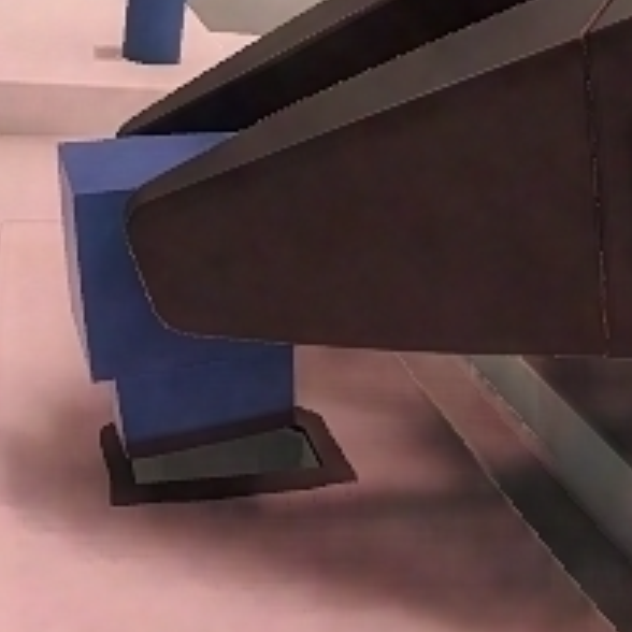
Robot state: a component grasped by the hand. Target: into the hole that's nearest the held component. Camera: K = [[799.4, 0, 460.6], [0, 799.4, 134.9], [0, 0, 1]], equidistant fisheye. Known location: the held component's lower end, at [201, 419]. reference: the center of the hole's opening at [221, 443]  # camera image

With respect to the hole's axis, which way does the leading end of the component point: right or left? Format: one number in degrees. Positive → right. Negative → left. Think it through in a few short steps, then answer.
Leading end at [201, 419]
20 mm back along its center line: [190, 230]
If it were straight, that would be at [210, 231]
The difference has a component of 20.8 px left
At about 11.58 px/mm, that's 20.8 / 11.58 = 1.8 mm
Its upper end leans asin(1.8 / 20) = 5° that way, so its leading end points right
So: 5

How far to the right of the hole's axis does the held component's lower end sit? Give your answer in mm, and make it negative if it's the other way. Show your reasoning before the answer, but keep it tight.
Leading end at [201, 419], hole at [221, 443]
Gap along the axis ≈ 3.2 mm
Pushed straight in, it lands at [200, 444]
Its miss has a component of 20.0 px left
Scale that way ≈ 10.06 px/mm
Offset = 20.0 / 10.06 = 2.0 mm
So: -2.0
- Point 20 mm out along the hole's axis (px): [231, 265]
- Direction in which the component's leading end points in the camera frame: [-0.09, 0.95, 0.29]
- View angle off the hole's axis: 51 deg
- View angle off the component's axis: 53 deg
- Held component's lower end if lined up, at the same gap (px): [222, 418]
